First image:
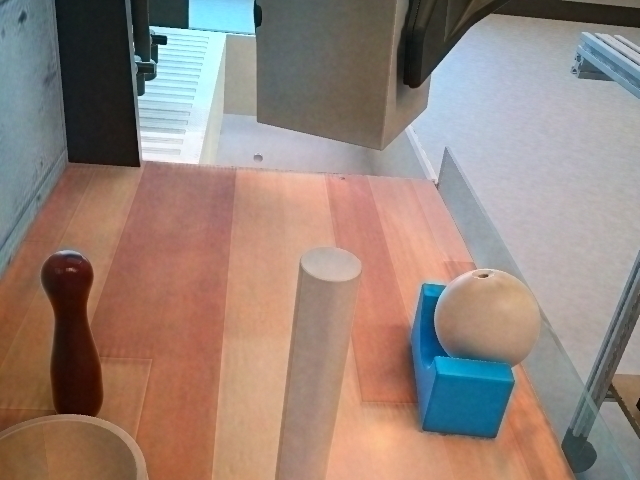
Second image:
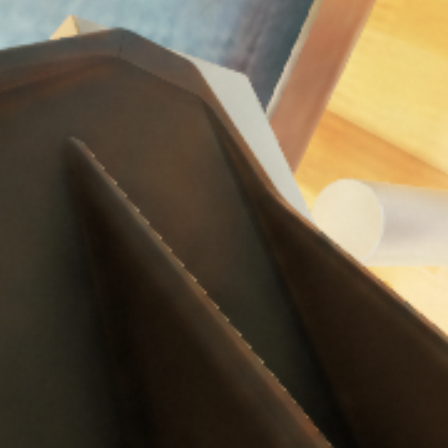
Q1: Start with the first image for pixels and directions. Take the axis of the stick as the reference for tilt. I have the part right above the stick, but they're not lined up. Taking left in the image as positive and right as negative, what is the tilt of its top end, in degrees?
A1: 4°
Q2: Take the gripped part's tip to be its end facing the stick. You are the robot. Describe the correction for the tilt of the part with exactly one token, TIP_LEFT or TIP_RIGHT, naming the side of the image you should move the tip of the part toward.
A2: TIP_LEFT
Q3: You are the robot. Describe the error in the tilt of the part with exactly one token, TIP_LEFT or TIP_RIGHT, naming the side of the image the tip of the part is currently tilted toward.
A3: TIP_RIGHT
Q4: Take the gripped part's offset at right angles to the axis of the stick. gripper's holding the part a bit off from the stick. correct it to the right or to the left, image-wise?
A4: to the right
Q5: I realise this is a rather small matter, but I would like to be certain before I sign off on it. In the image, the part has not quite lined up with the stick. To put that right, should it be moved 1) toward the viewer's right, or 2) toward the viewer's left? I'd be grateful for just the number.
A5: 1
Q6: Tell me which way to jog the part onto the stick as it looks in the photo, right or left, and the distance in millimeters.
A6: Right, 1.4 millimeters
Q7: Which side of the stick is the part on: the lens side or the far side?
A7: the far side
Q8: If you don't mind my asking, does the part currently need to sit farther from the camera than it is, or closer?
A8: closer
